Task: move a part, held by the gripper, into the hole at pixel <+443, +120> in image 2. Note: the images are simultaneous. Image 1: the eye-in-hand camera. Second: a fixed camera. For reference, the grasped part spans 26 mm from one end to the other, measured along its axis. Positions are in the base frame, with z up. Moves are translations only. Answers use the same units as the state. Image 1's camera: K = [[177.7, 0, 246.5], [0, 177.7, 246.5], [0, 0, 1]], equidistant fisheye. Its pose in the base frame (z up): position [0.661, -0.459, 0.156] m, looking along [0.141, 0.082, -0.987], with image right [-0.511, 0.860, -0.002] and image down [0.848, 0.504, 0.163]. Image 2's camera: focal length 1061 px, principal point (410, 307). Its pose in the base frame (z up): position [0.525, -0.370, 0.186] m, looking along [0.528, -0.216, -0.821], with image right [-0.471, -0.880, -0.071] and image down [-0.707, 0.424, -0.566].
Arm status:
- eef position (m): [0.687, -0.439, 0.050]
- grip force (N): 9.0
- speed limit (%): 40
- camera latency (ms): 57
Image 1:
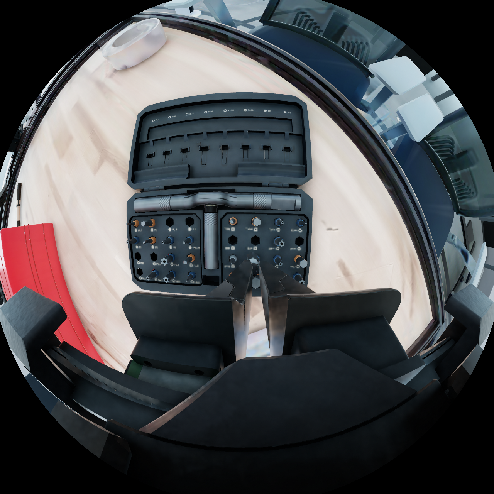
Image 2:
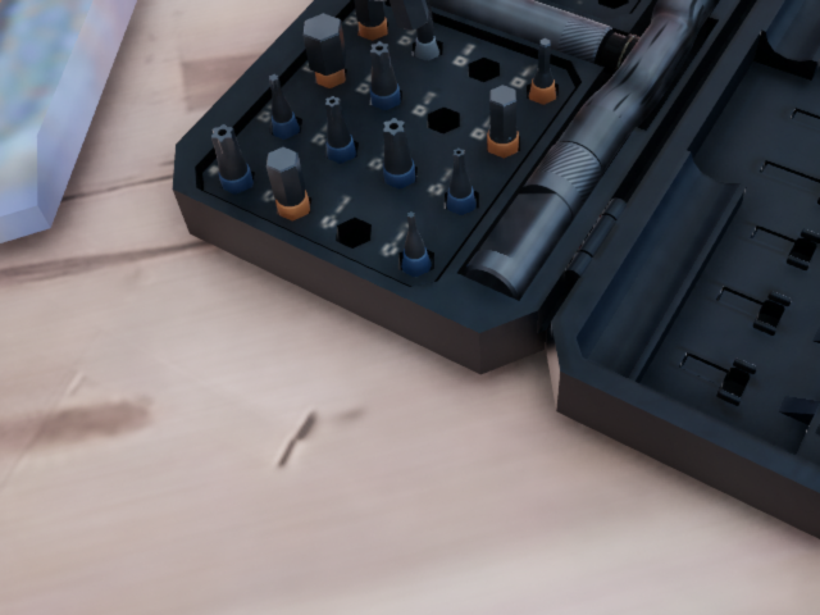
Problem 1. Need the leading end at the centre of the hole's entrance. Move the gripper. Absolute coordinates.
[0.678, -0.440, 0.028]
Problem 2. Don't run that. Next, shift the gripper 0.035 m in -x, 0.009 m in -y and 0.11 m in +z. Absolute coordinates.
[0.652, -0.448, 0.160]
